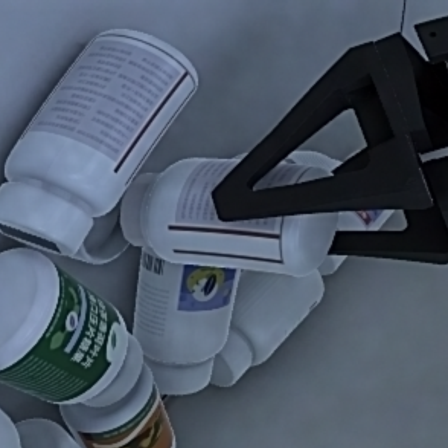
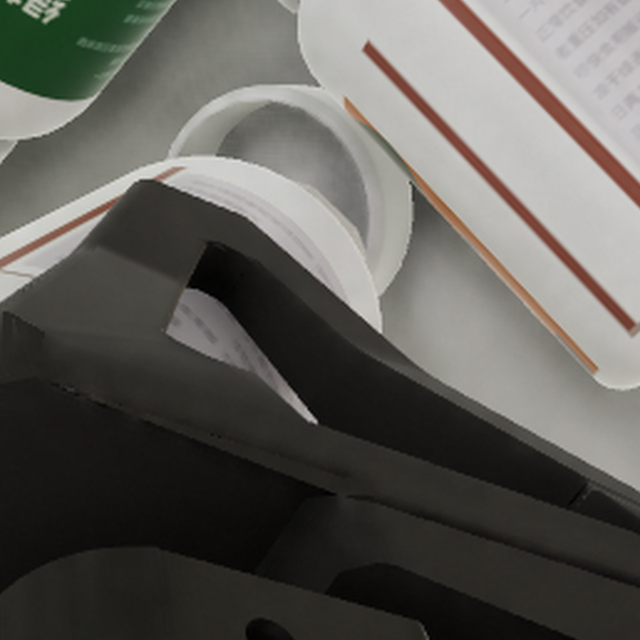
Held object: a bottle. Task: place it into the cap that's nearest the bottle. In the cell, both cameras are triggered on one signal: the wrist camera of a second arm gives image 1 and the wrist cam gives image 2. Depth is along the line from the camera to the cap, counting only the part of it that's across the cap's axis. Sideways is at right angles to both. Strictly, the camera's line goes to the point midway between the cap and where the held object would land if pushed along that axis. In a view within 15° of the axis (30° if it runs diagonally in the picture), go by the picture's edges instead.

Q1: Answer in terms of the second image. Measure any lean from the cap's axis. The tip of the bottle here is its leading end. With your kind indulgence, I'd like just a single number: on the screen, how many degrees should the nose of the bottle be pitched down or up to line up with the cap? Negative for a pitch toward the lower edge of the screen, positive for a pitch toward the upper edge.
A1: -10°

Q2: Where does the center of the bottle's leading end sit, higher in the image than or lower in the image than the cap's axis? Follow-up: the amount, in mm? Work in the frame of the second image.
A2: 10.1 mm lower

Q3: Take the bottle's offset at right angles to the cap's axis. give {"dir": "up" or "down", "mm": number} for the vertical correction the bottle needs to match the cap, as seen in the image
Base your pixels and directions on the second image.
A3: {"dir": "up", "mm": 10.1}

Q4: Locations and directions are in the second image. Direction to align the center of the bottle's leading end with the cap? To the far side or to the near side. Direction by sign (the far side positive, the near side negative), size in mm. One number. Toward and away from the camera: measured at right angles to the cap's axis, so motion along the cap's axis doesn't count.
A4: +2.7

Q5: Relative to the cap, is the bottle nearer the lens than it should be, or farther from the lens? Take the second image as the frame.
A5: Nearer

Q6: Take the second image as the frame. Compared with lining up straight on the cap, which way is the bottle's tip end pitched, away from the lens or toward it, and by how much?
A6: Away from the lens, 6°

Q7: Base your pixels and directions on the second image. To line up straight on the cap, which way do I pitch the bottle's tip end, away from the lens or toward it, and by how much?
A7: Toward the lens, 6°
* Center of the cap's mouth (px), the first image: x=112, y=222
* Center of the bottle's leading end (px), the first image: x=143, y=209
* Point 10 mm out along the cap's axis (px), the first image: x=129, y=226
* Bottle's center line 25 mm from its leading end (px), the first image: x=194, y=211
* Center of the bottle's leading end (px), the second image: x=265, y=284
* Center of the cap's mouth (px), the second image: x=261, y=216
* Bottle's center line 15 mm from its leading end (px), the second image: x=229, y=315
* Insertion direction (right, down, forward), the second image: [0.47, -0.20, 0.86]
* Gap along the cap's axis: 9.3 mm
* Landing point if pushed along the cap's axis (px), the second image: x=292, y=276
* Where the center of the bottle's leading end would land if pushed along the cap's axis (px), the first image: x=127, y=205

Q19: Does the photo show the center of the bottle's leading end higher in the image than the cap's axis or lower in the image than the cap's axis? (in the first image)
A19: Higher

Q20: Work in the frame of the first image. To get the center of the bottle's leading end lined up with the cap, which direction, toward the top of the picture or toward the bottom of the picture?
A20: Down
